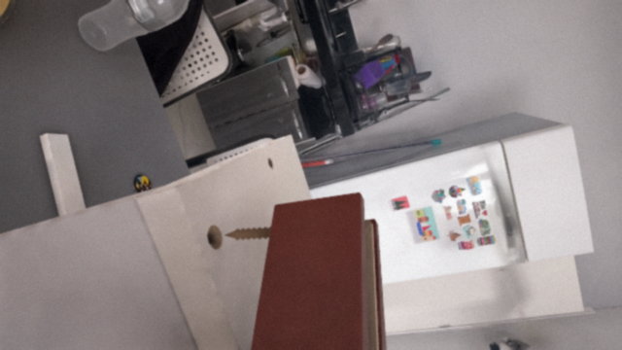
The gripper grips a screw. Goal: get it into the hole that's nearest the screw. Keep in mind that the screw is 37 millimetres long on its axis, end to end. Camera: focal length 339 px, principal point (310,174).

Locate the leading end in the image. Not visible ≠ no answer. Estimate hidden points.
(223,235)
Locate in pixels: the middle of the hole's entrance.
(215,237)
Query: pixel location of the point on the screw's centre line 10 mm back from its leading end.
(253,233)
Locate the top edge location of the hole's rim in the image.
(213,226)
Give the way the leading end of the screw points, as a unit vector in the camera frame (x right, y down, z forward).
[-0.94, 0.10, 0.32]
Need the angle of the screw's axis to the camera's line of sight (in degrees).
57°
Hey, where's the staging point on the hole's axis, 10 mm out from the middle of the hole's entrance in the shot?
(242,231)
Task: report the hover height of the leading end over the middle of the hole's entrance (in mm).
5.8 mm
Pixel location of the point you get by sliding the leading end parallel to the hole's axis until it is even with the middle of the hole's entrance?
(207,238)
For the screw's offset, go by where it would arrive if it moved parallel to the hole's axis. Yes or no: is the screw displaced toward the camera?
Yes
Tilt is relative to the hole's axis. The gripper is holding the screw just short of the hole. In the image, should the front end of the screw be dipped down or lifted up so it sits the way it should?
down
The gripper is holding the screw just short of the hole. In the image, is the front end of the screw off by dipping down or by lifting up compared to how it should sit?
up
